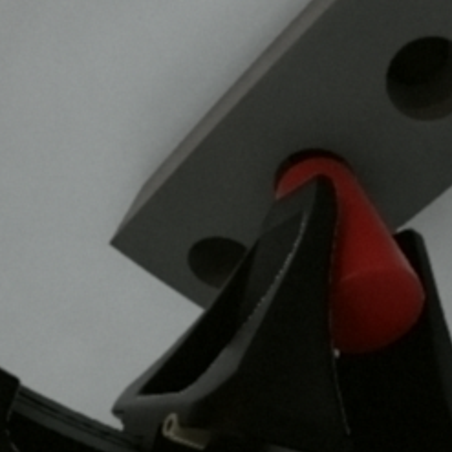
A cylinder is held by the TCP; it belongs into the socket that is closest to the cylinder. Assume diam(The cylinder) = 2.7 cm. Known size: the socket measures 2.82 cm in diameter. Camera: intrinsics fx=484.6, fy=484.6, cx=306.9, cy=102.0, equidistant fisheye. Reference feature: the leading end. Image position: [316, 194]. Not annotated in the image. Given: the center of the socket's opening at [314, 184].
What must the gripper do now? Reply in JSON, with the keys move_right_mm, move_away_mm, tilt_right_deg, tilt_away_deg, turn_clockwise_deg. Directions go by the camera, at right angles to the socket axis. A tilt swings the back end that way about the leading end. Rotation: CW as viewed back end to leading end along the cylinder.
{"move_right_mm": -0.5, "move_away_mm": -0.2, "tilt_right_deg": -13, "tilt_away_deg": 5, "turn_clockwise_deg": 0}
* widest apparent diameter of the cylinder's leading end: 81 px
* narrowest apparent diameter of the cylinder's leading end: 69 px
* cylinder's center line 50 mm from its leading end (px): [358, 288]
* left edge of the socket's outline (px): [273, 183]
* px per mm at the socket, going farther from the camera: 2.5
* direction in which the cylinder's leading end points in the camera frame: [-0.19, -0.30, 0.94]
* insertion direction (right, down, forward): [0.03, -0.39, 0.92]
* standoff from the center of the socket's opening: 5.5 mm
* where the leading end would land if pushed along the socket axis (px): [316, 185]
